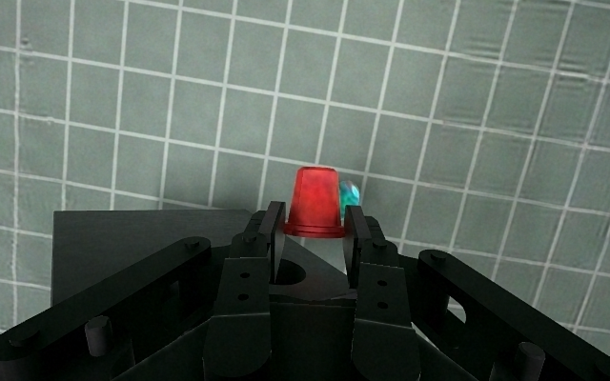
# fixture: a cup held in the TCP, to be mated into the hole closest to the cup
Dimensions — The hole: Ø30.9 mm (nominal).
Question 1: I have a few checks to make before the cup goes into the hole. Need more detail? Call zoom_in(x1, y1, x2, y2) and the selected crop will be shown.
zoom_in(180, 110, 400, 330)
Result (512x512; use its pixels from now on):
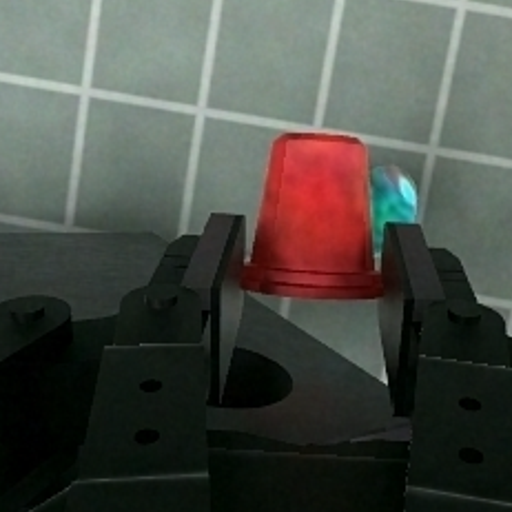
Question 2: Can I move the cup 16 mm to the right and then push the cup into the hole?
Not yet. That move goes the wrong way. Tilt the cup's rear end 6.3° to the right and 11.4° nearer to the camera, pivoting on its leading end. Shift the cup 16 mm to the left. Then push it straight in.
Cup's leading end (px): [310, 289]
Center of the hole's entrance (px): [220, 373]
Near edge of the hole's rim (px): [211, 406]
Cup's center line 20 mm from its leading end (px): [316, 192]
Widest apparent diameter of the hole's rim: 148 px
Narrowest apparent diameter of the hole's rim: 63 px
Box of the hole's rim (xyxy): [146, 342, 293, 408]
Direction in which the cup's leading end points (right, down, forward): [-0.06, 1.00, -0.02]
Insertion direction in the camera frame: [-0.17, 0.97, 0.18]
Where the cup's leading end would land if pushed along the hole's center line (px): [293, 385]
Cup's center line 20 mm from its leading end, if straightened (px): [327, 195]
